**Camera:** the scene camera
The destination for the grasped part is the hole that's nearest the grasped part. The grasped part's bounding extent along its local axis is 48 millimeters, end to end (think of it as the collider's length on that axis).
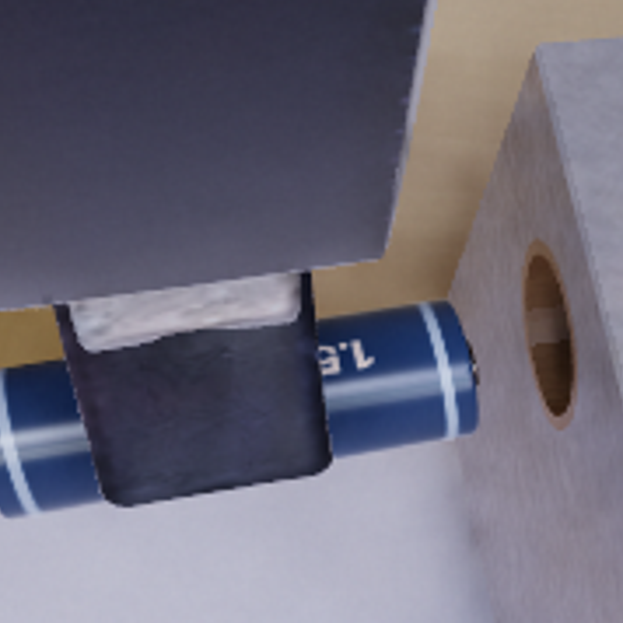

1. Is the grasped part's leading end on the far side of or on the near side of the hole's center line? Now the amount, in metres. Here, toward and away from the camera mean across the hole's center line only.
0.0006 m to the far side
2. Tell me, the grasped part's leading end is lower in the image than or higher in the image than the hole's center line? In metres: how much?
0.0020 m lower
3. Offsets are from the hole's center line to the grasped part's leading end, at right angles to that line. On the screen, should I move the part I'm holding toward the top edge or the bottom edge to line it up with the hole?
top
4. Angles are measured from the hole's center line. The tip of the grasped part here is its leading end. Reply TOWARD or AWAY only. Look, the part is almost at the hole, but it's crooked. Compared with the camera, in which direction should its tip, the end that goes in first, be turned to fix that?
AWAY
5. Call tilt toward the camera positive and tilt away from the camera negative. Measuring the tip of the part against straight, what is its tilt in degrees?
+4°
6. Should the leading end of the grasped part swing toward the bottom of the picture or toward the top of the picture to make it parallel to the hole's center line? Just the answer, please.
down
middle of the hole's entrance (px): (548, 336)
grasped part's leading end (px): (473, 366)
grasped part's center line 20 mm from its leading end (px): (281, 401)
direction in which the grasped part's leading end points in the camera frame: [0.95, -0.18, 0.25]
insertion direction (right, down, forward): [0.94, -0.15, 0.32]
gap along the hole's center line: 0.0083 m
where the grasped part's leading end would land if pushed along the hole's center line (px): (549, 355)
